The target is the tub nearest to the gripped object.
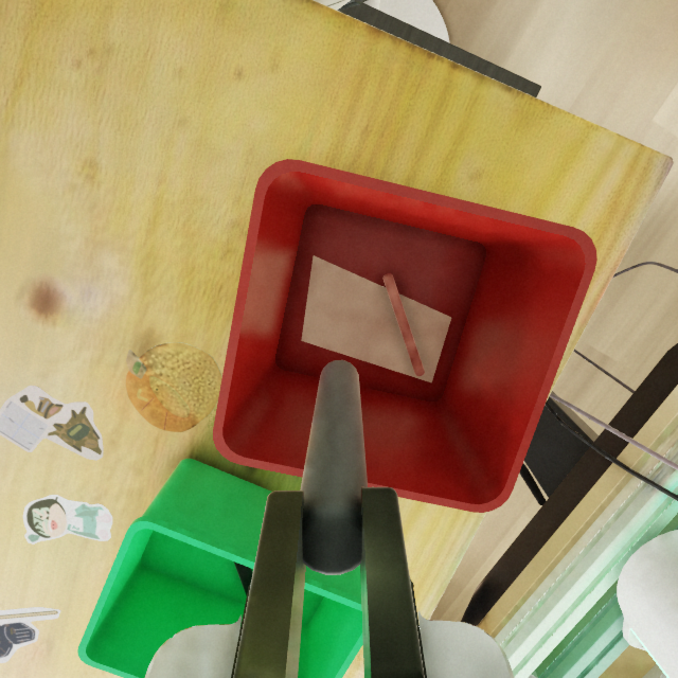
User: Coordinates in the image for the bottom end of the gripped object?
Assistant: (339, 377)
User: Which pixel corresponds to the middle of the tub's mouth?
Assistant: (394, 353)
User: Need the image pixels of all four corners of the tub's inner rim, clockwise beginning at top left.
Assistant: (271, 164), (594, 243), (496, 508), (219, 449)
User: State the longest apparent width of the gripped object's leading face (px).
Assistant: 38 px
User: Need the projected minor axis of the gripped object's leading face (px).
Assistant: 36 px
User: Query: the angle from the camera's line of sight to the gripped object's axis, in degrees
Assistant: 18°
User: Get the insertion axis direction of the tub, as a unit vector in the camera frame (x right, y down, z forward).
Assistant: [0.02, -0.26, 0.96]
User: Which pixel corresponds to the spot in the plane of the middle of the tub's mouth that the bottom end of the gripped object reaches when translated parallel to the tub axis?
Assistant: (339, 373)
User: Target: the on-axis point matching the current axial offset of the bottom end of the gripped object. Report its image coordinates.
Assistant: (396, 356)
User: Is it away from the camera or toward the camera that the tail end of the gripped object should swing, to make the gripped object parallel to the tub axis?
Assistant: Away
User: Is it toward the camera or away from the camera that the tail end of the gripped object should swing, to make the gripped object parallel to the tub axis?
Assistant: Away
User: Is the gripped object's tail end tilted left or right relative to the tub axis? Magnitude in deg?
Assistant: 0°
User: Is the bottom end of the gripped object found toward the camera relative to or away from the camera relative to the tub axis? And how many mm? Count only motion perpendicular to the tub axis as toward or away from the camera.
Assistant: Away, 5.8 mm
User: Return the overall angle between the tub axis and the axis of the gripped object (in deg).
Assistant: 2°
